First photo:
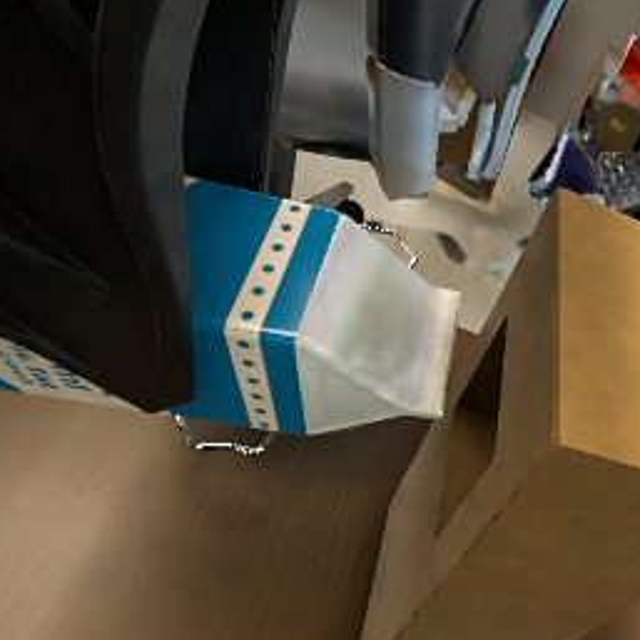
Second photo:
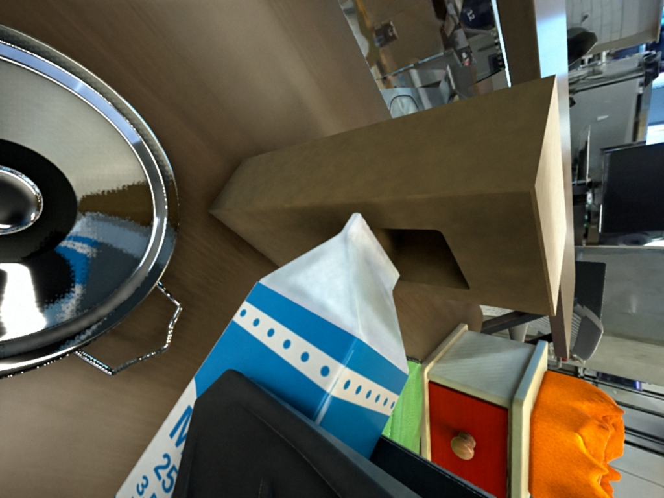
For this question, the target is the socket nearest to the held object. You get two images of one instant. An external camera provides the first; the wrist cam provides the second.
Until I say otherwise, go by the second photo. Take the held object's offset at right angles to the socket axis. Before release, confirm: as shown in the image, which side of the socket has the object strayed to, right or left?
Left

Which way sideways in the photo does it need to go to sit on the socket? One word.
right

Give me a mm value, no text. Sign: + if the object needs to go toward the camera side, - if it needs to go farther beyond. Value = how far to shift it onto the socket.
-17.3

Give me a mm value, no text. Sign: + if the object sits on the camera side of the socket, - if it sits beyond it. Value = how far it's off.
17.3

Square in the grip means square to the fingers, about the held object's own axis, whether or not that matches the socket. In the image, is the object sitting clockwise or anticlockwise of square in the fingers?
clockwise

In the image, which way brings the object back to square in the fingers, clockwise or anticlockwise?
anticlockwise

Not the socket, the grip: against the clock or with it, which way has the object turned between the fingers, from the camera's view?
with

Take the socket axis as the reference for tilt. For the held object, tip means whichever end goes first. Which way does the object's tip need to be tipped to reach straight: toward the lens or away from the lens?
Away from the lens, by 6°.

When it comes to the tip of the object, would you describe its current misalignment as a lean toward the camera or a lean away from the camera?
Toward

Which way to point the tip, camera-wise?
Away from the camera.

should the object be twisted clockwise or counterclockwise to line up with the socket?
counterclockwise

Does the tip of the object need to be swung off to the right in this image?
No.

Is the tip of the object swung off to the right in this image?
Yes.
